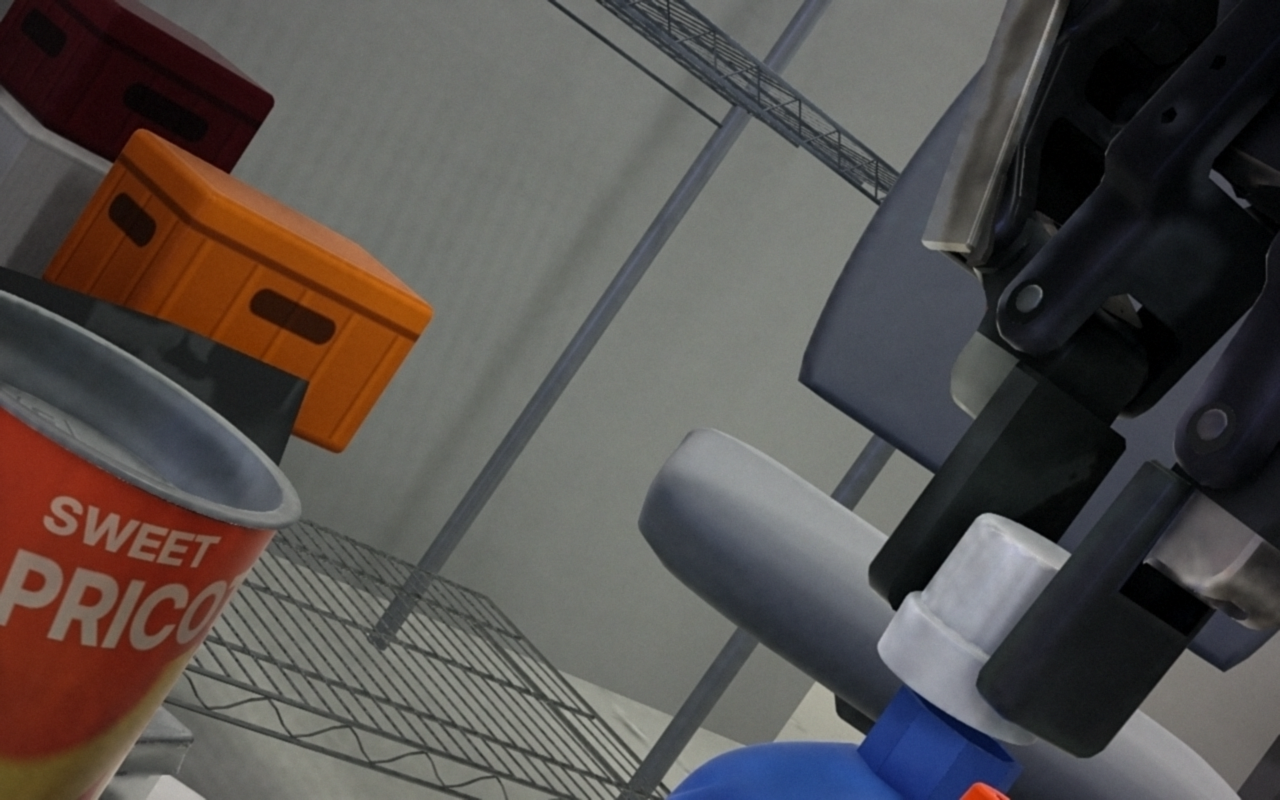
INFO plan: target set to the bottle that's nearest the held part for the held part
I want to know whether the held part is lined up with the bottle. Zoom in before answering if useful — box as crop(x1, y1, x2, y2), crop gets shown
crop(800, 460, 1140, 800)
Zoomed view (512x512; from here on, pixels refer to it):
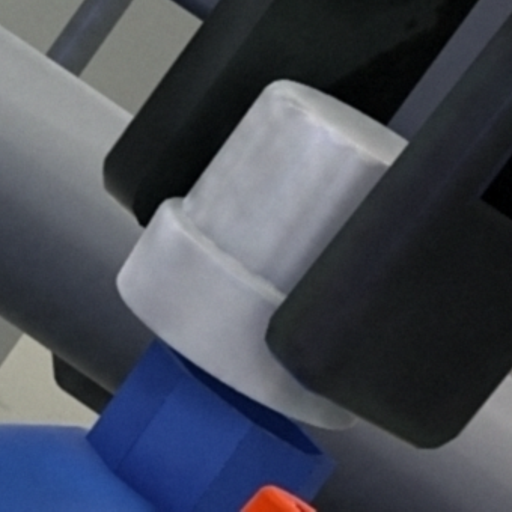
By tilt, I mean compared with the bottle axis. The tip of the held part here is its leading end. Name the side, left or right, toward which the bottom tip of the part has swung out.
right
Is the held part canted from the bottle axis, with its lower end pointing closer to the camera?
No
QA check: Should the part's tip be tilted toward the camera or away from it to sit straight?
The tip should be tilted 7° toward the camera.
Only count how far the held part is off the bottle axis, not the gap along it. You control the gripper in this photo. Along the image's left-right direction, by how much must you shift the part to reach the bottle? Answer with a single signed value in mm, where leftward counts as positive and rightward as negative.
-3.4 mm
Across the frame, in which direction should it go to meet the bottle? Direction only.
right
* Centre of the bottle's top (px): [246, 400]
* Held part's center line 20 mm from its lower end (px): [347, 166]
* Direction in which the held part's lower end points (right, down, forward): [-0.48, 0.86, 0.19]
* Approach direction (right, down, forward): [-0.56, 0.82, 0.09]
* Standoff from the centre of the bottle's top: 2.9 mm
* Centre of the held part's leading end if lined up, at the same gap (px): [264, 374]
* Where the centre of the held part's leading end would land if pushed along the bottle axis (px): [214, 378]
